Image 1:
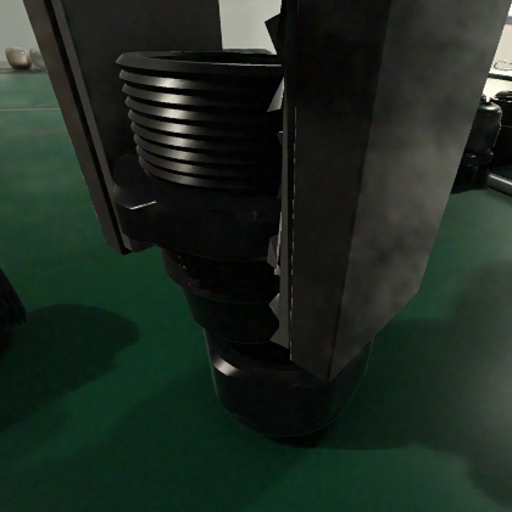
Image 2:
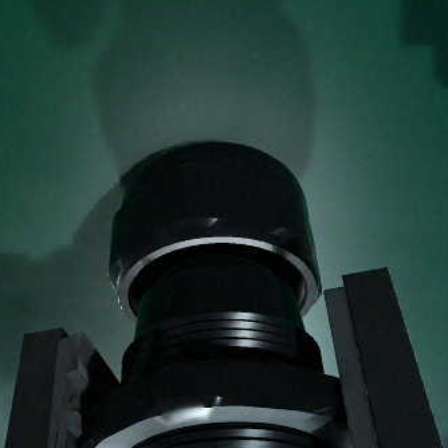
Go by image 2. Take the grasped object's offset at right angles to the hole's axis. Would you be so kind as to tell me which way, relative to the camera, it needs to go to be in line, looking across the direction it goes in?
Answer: Away from the camera
